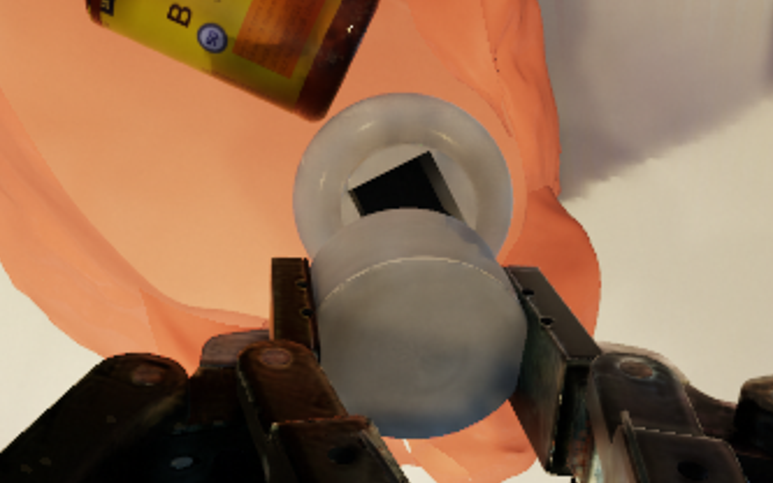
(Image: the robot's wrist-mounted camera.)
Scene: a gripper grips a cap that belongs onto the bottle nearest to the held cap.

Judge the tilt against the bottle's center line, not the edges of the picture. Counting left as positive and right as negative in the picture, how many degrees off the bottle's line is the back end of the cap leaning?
-4°
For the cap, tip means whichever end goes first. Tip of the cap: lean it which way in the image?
Right
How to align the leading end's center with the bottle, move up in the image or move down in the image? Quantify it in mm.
up, 12.9 mm
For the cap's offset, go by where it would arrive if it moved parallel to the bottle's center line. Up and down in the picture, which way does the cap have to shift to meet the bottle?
Up
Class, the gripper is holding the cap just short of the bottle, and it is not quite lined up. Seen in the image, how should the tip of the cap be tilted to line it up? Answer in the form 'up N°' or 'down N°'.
down 22°
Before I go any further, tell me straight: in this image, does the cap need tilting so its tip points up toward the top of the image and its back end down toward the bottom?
No
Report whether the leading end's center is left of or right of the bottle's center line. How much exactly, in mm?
left, 3.9 mm
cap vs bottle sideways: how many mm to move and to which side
3.9 mm, right
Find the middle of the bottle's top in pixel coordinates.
[408, 211]
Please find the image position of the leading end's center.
[401, 294]
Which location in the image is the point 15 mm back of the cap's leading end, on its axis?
[413, 341]
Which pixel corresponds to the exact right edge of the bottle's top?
[478, 212]
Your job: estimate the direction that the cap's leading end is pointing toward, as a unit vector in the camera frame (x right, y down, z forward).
[0.05, -0.43, 0.90]
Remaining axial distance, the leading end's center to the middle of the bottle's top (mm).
Hard to tell from nearly end-on: roughly 29 to 50 mm. A side view would help.
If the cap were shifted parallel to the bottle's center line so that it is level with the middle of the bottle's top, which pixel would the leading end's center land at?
[391, 265]
